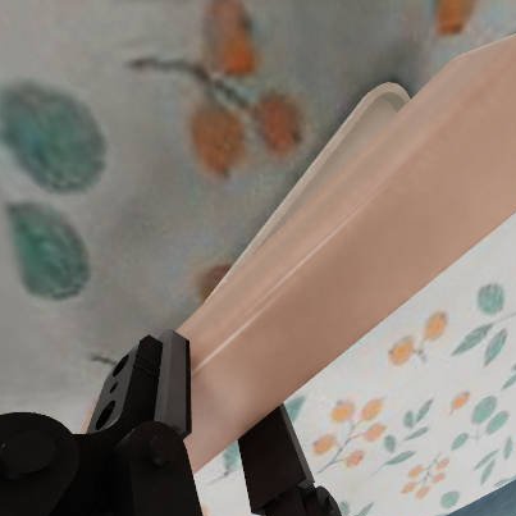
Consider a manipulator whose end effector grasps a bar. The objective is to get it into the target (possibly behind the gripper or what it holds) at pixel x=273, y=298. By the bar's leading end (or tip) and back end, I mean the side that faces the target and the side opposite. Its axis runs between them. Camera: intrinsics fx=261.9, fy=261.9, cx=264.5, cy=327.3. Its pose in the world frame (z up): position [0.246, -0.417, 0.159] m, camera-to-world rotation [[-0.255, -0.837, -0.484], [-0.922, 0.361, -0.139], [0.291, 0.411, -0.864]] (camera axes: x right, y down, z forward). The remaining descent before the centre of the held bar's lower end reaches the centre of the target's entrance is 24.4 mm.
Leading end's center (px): (271,310)
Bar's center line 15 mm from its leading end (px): (283,330)
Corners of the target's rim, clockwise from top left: (391,76), (436,166), (193,448), (119,423)
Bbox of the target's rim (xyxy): [119, 76, 436, 448]
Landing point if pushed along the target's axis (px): (255,291)
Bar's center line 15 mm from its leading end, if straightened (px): (285,325)
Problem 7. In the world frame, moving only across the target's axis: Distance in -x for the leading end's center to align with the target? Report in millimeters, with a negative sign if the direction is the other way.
6
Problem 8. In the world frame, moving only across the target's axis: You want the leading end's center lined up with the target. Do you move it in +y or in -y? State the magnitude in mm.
-y, 8 mm
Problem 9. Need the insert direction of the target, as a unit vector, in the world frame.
[0.00, 0.00, -1.00]
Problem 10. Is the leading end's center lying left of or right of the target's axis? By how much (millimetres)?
Left, 9 mm
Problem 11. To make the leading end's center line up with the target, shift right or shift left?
Right
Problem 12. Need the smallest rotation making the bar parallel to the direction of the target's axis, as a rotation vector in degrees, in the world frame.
[4, 6, 0]
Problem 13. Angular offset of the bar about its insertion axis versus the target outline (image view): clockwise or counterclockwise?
clockwise
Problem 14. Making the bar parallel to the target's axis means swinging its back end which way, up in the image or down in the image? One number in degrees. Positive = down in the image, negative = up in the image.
-7
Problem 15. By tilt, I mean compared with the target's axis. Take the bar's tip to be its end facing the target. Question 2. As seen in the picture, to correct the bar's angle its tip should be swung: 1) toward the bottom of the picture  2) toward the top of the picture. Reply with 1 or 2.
1
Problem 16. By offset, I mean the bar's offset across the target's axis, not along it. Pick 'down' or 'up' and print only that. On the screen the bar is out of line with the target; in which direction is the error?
up
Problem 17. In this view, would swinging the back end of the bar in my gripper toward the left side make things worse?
Yes
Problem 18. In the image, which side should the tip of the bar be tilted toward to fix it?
Left
